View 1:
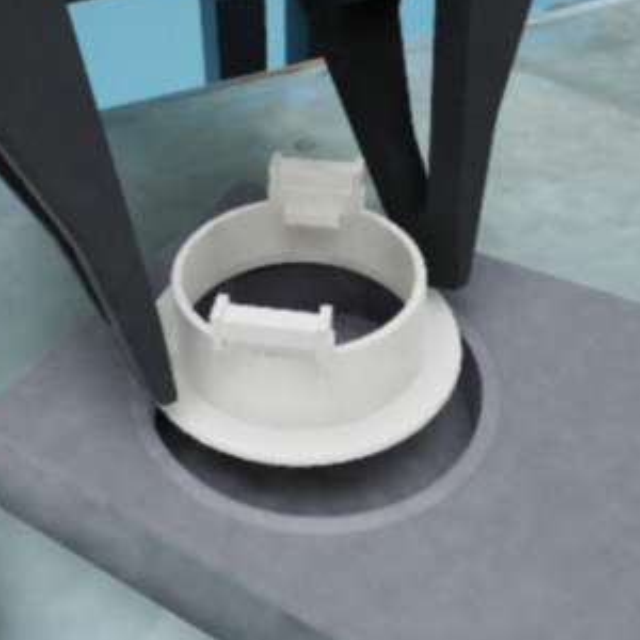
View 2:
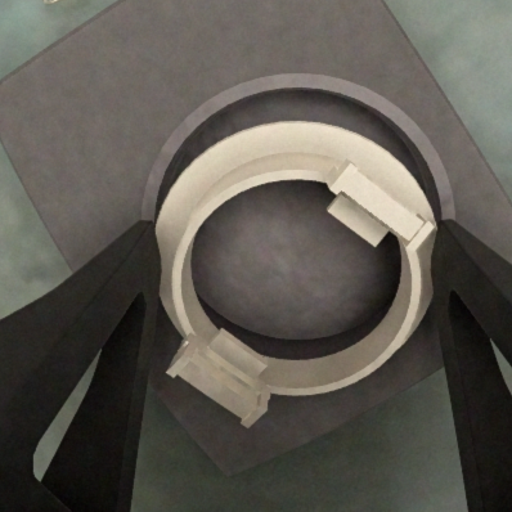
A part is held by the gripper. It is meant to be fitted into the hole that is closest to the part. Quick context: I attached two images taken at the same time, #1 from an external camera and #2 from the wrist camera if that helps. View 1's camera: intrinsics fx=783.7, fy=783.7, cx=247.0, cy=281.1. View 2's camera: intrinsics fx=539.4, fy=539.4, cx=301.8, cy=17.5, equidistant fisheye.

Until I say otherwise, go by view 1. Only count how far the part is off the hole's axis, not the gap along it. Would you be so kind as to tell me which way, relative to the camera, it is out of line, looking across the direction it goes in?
Away from the camera
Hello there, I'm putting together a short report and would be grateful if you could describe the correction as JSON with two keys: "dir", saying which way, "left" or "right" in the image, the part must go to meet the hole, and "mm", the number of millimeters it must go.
{"dir": "right", "mm": 3}
